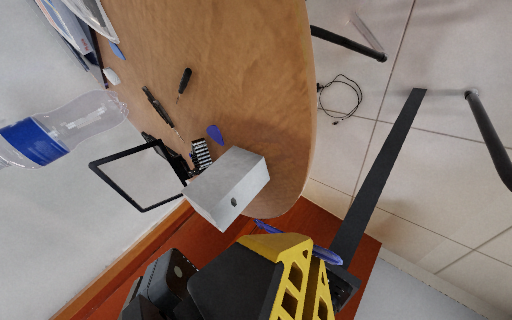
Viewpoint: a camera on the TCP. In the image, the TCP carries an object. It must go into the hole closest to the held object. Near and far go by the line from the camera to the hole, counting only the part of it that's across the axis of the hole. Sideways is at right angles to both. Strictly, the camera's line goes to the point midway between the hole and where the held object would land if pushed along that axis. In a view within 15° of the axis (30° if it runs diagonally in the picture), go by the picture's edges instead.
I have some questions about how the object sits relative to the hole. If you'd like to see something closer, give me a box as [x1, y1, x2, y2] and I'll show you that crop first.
[200, 170, 300, 270]
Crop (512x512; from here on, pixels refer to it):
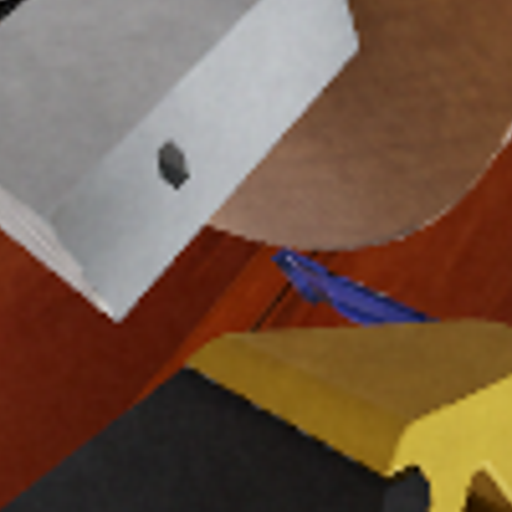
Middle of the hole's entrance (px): (172, 165)
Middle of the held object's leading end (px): (295, 274)
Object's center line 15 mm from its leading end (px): (345, 298)
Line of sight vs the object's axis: 35.3°
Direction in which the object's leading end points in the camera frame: [-0.52, 0.03, 0.85]
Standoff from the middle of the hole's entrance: 33.9 mm
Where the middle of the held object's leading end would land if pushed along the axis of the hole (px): (161, 186)
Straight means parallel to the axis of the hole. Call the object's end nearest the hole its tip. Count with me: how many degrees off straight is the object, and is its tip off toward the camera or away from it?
27.3 degrees, away from the camera.
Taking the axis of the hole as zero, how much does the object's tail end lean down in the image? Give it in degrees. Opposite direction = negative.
-4.8
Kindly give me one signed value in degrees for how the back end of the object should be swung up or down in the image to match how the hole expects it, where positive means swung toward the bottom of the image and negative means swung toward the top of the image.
+4.8°
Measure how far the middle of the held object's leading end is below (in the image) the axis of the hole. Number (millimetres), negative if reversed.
4.4
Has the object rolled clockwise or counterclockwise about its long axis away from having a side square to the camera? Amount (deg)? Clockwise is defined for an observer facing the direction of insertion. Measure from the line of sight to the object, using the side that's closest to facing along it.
Hard to tell from this view: probably between 45.0° clockwise and 11.0° clockwise. I'd look again from closer, or from another side.
